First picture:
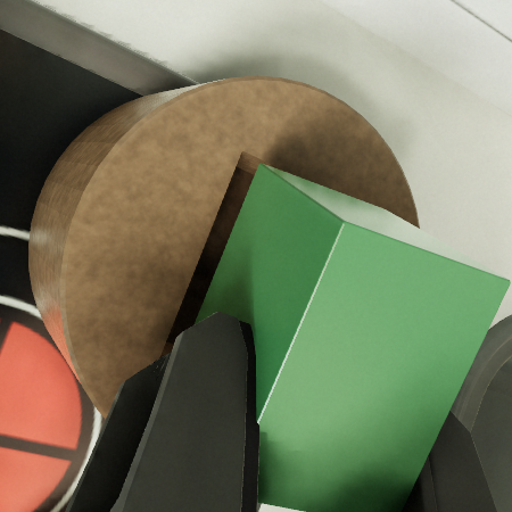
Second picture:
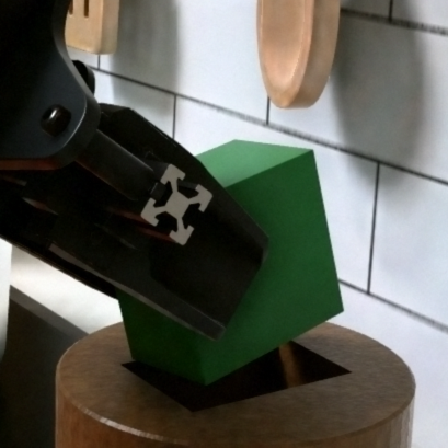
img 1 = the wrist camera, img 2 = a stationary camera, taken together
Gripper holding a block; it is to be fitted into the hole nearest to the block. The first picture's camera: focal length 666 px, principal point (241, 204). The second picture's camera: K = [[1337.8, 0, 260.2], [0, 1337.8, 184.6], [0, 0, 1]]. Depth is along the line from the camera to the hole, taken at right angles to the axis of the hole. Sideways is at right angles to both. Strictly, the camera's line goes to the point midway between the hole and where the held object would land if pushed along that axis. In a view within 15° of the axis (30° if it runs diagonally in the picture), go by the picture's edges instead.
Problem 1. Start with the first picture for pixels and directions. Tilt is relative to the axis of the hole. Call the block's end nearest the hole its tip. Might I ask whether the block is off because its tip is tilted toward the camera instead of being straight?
No

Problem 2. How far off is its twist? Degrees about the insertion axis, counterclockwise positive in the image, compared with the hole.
+4.5

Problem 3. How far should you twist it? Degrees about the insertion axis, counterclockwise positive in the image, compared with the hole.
-4.5

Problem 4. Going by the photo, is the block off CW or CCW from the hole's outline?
It's off 4.5° CCW.

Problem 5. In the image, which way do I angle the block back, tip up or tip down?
Tip down

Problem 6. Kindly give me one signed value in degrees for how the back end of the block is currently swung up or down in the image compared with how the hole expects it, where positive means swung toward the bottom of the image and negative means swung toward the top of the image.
+12.5°
